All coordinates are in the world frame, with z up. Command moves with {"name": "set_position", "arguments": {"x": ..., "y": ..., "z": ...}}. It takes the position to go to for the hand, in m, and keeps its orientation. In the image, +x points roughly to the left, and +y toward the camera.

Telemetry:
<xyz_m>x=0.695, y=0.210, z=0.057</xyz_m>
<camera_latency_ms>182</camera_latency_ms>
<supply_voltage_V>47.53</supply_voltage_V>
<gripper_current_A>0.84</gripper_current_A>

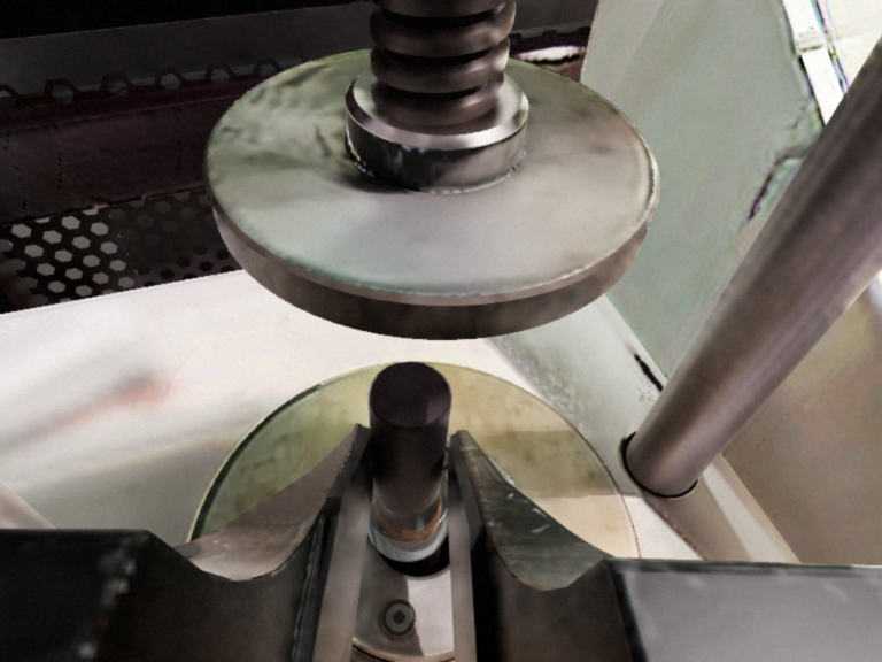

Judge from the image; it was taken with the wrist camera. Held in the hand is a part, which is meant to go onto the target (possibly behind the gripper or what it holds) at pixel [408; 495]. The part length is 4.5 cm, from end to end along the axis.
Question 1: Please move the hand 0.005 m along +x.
{"name": "set_position", "arguments": {"x": 0.700, "y": 0.210, "z": 0.057}}

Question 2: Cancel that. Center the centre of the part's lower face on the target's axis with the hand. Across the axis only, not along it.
{"name": "set_position", "arguments": {"x": 0.694, "y": 0.212, "z": 0.057}}
